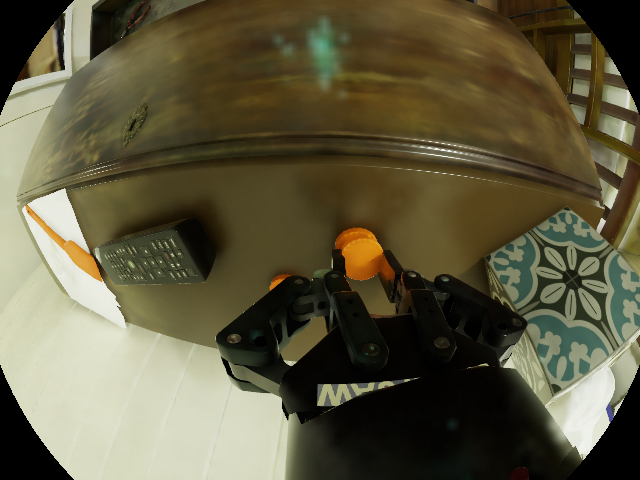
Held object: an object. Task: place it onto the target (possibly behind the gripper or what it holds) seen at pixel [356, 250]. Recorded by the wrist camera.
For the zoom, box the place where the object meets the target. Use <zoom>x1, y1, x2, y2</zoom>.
<zoom>310, 190, 410, 290</zoom>
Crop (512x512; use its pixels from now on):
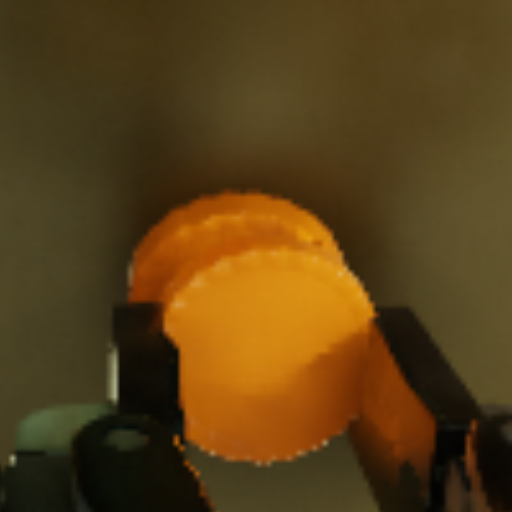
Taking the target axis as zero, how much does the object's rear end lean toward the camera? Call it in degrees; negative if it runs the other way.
14
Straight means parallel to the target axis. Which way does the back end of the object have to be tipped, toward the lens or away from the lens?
Away from the lens
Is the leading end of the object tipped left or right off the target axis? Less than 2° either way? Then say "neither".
left
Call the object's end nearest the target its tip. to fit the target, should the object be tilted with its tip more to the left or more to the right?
right
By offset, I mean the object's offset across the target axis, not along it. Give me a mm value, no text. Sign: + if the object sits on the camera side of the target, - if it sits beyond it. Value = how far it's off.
-1.7
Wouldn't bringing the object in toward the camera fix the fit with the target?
Yes
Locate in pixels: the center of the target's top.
[238, 311]
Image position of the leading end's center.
[260, 341]
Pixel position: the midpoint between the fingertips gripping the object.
[258, 370]
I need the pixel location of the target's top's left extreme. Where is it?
[127, 319]
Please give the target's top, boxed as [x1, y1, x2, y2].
[129, 215, 350, 395]
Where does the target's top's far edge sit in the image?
[245, 396]
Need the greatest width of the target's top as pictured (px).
221 px
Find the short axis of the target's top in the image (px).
179 px
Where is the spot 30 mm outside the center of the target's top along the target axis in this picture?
[247, 455]
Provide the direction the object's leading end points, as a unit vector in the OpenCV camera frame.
[0.02, -0.33, 0.94]
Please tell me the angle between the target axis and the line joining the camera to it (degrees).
37°
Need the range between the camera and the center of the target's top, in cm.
17.4 cm
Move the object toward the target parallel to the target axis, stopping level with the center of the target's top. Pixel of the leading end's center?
[258, 318]
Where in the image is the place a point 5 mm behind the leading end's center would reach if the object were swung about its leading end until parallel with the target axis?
[262, 363]
